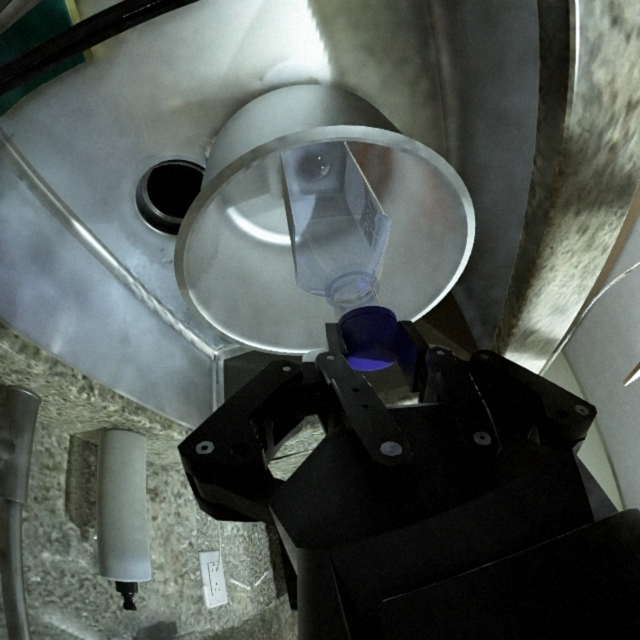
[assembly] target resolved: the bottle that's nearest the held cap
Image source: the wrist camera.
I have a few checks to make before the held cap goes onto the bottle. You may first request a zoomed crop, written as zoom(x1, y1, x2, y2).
zoom(320, 280, 420, 380)
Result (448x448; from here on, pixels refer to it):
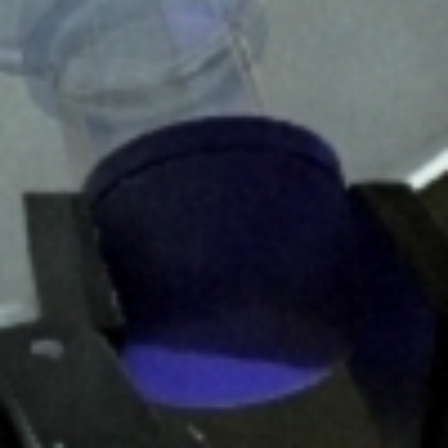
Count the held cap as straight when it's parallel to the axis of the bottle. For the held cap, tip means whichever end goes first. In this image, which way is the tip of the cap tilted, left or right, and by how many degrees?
Right, 7.2 degrees
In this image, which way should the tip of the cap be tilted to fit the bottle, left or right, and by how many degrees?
Left, 7.2 degrees
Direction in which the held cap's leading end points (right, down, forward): [-0.05, -0.83, 0.55]
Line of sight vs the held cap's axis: 58.1 degrees
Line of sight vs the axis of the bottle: 56.6 degrees
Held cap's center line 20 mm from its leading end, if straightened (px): [254, 337]
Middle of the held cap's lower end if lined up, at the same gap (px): [190, 198]
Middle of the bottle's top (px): [184, 180]
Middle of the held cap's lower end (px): [211, 193]
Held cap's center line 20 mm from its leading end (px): [232, 343]
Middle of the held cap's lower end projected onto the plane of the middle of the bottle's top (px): [205, 174]
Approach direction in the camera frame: [-0.17, -0.80, 0.58]
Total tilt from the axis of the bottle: 7.2 degrees
